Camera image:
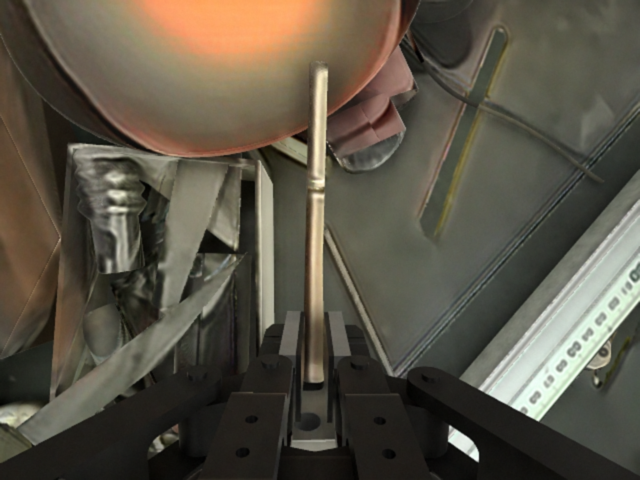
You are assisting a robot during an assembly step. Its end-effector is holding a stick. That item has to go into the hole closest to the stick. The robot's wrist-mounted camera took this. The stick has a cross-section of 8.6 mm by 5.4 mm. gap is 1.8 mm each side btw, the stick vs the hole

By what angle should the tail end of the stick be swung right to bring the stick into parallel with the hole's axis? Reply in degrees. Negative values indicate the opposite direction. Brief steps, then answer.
Leading end at (313, 379)
50 mm back along its center line: (315, 256)
If it were straight, that would be at (311, 258)
The difference has a component of 3.6 px right
At about 2.79 px/mm, that's 3.6 / 2.79 = 1.3 mm
Its tail end leans asin(1.3 / 50) = 1° that way, so its leading end points left
=> -1

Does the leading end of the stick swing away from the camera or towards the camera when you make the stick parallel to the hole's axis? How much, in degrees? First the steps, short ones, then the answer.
Leading end at (313, 379)
50 mm back along its center line: (315, 256)
If it were straight, that would be at (311, 258)
The difference has a component of 1.9 px away from the camera
At about 0.91 px/mm, that's 1.9 / 0.91 = 2.1 mm
Its tail end leans asin(2.1 / 50) = 2° that way, so its leading end points towards the camera
=> away, 2°

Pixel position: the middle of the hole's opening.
(308, 383)

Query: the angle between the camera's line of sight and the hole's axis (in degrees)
54°

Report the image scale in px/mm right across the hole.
2.5

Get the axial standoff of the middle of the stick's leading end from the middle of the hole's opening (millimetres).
3.2 mm

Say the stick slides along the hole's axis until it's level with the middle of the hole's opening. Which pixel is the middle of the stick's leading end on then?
(313, 386)
